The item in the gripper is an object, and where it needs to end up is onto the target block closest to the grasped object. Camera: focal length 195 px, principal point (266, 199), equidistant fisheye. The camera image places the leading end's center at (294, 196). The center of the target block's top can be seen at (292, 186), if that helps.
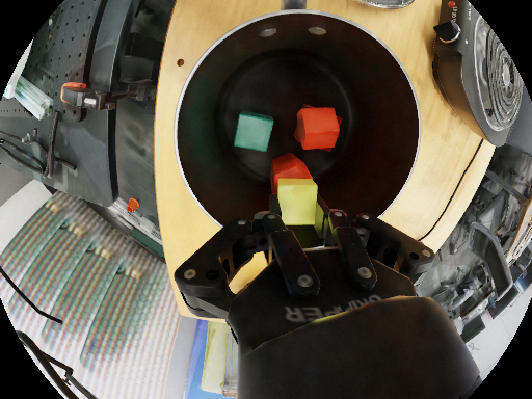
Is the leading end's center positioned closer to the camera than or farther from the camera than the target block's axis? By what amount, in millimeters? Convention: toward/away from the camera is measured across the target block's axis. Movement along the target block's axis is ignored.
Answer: Farther, 2.7 mm
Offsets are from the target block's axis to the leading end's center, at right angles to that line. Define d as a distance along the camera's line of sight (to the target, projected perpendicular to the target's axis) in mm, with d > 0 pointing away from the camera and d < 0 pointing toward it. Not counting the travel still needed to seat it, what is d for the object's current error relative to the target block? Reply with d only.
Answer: 2.7
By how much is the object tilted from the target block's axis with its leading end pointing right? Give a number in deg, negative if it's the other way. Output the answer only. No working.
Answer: 0
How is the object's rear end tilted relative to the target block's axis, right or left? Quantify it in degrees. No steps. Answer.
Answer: 0°
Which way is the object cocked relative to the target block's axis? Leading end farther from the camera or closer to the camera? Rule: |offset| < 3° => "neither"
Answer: Farther
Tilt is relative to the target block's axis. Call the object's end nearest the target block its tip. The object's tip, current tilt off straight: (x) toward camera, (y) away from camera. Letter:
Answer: y
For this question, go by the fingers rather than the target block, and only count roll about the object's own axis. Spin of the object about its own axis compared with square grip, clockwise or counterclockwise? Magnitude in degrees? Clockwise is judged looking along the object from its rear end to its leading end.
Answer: Counterclockwise, 1°
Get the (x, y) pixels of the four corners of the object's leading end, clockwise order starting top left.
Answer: (277, 178), (311, 178), (310, 213), (277, 213)
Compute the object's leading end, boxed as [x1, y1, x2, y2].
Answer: [277, 178, 311, 213]
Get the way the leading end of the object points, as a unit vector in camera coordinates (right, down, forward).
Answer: [0.06, -0.29, 0.96]
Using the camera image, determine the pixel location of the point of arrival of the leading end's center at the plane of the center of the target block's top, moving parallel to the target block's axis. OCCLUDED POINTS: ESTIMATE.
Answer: (292, 189)
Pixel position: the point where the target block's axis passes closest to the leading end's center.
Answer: (294, 193)
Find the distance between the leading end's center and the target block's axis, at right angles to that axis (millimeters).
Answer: 2.8 mm
